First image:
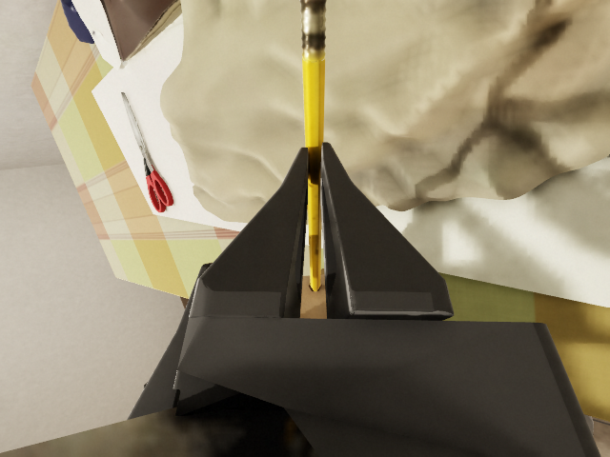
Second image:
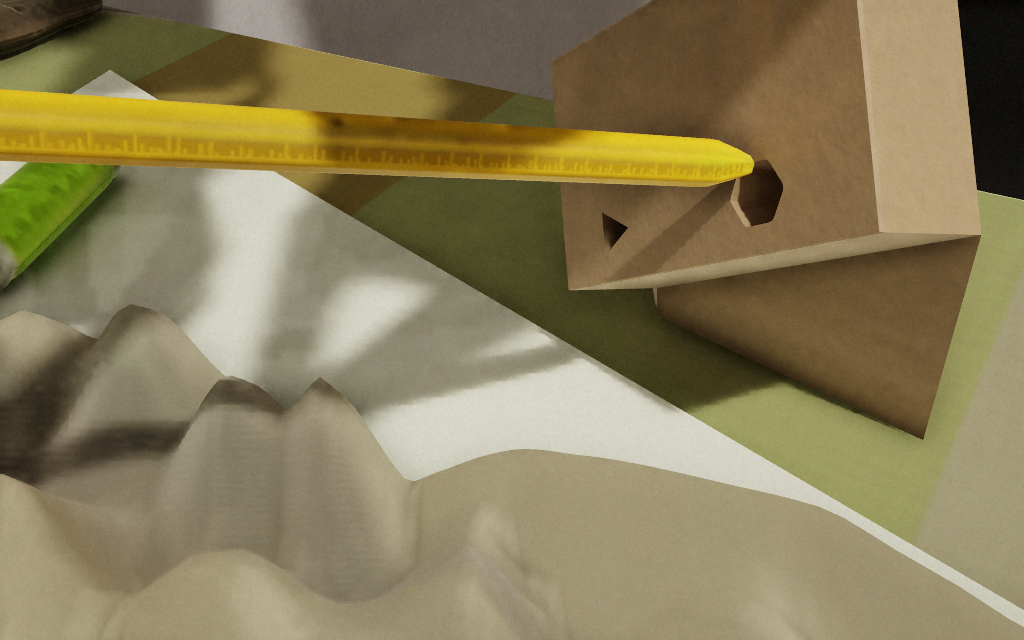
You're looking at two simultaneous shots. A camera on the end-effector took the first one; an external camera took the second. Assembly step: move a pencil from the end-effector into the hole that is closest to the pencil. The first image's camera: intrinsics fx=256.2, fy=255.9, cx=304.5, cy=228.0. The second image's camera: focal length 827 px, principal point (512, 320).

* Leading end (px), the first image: (315, 290)
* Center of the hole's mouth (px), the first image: (315, 285)
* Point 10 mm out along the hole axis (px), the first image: (313, 279)
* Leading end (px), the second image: (748, 165)
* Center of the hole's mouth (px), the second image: (755, 193)
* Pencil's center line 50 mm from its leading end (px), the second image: (469, 150)
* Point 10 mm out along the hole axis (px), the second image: (712, 191)
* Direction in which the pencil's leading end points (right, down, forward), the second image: [0.90, -0.04, 0.44]
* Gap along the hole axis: 0.9 mm
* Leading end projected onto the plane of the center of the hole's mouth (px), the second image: (752, 165)
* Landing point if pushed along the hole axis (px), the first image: (315, 290)
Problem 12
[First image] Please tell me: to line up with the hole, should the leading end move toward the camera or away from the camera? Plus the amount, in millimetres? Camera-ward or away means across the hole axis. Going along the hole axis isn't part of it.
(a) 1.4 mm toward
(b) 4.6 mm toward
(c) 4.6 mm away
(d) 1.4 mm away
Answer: c
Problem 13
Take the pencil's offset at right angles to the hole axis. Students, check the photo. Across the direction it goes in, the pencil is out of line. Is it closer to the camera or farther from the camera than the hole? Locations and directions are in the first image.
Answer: Closer
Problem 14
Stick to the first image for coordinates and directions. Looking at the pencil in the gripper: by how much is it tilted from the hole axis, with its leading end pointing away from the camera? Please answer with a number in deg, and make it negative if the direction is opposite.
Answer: 1
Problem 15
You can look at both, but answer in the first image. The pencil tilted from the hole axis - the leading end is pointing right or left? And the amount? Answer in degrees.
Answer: Left, 6 degrees
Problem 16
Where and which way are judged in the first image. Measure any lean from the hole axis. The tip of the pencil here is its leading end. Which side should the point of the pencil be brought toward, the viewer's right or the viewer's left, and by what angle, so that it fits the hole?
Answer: The viewer's right, 6°
